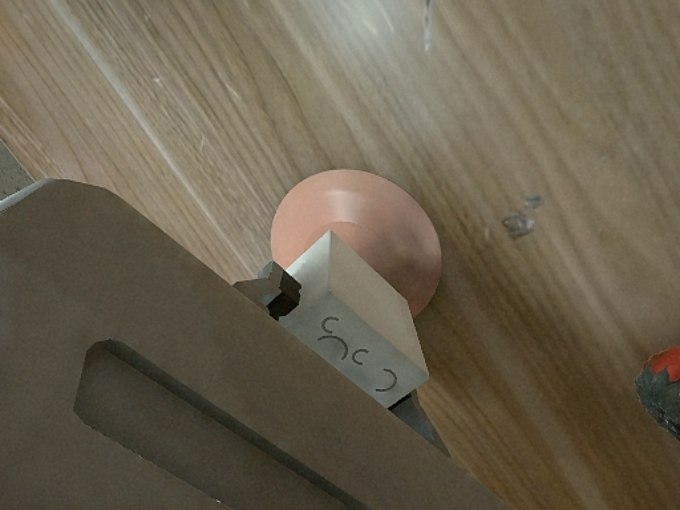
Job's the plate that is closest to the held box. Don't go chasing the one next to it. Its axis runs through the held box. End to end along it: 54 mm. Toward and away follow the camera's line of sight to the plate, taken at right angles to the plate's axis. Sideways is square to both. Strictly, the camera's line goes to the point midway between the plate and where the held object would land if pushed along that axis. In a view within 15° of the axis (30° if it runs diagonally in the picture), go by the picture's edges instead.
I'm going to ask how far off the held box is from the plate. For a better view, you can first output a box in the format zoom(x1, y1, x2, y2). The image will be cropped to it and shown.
zoom(190, 160, 440, 410)
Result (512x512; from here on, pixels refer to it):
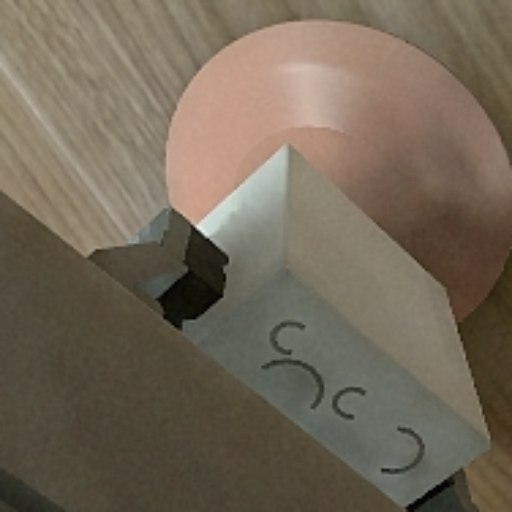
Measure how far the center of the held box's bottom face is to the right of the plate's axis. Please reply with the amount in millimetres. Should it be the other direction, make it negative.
+3.6
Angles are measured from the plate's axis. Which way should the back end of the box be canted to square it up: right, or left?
It should be canted left.
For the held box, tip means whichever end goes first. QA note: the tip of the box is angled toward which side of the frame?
Left
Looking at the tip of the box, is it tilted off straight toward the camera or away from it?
Away
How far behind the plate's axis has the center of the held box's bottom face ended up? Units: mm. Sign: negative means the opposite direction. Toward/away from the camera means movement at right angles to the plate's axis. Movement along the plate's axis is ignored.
+1.2
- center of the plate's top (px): [319, 214]
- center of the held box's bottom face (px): [287, 287]
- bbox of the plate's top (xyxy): [221, 113, 424, 306]
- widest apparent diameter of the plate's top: 214 px
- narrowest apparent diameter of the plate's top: 182 px
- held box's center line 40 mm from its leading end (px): [286, 398]
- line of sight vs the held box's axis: 32°
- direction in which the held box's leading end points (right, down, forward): [-0.02, -0.43, 0.90]
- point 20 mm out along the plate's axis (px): [294, 249]
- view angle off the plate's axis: 32°
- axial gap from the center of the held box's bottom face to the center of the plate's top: 32.8 mm
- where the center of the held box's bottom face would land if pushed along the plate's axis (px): [328, 225]
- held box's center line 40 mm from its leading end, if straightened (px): [217, 391]
